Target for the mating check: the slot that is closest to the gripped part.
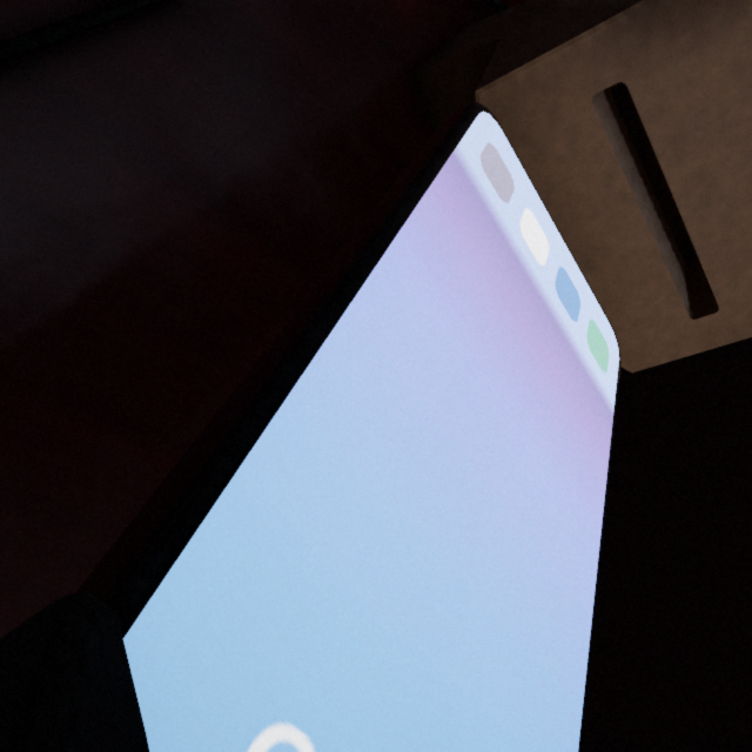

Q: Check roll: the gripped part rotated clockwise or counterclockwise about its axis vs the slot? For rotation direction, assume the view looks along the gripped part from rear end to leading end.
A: Counterclockwise
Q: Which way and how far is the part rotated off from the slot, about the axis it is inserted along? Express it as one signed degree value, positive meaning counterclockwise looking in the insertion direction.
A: +2°
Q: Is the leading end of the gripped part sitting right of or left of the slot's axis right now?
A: Left
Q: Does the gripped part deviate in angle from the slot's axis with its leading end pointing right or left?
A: Right
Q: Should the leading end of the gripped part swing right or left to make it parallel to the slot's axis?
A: Left
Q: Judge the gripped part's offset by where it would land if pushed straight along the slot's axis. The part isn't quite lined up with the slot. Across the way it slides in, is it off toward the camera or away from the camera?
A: toward
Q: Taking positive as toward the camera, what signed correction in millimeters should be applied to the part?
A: -6.9 mm
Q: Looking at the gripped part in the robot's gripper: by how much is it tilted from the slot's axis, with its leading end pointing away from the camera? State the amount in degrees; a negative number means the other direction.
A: 3
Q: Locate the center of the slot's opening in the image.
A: (661, 215)
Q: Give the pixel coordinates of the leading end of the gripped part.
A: (547, 237)
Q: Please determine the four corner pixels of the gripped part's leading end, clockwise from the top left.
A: (462, 123), (493, 106), (618, 333), (590, 342)
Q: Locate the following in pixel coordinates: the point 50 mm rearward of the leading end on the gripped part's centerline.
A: (509, 359)
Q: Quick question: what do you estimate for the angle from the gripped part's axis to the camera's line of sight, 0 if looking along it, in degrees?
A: 29°
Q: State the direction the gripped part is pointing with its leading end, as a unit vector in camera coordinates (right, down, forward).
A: [0.18, -0.63, 0.75]
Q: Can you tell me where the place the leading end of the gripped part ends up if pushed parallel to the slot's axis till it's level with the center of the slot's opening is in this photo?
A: (555, 191)
